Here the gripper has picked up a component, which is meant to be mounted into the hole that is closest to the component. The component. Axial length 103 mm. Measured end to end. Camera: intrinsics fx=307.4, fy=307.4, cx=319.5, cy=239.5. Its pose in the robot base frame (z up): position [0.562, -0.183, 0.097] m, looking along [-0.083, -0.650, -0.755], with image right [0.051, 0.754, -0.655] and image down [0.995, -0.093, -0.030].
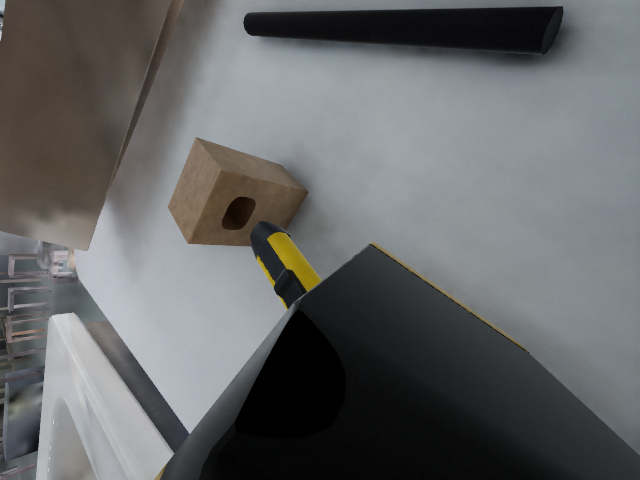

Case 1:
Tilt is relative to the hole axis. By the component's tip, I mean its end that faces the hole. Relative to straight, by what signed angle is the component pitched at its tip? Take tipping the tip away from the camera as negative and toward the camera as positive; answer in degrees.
-2°
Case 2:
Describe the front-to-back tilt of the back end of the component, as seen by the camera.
Leaning toward the camera
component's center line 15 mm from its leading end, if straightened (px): (281,256)
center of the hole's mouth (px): (238,214)
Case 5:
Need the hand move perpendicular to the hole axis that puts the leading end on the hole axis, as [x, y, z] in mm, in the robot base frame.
[1.1, -1.1, 3.0]
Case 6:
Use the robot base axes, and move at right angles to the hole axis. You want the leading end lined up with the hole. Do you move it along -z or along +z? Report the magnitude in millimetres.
+z, 3.0 mm
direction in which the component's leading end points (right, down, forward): [-0.53, -0.64, 0.56]
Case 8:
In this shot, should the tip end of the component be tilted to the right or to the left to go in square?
It should be tilted to the left.
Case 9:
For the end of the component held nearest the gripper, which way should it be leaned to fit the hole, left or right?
right
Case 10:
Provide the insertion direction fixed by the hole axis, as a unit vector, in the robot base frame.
[-0.70, -0.71, 0.00]
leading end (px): (261,230)
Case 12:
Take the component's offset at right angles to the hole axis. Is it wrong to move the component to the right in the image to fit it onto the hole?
Yes
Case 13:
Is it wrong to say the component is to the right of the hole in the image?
No
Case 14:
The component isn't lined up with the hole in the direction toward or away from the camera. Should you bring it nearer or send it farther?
Nearer
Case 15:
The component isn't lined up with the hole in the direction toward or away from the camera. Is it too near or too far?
Too far
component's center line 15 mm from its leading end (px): (279,257)
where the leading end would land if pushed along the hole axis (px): (246,211)
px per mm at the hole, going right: 2.6
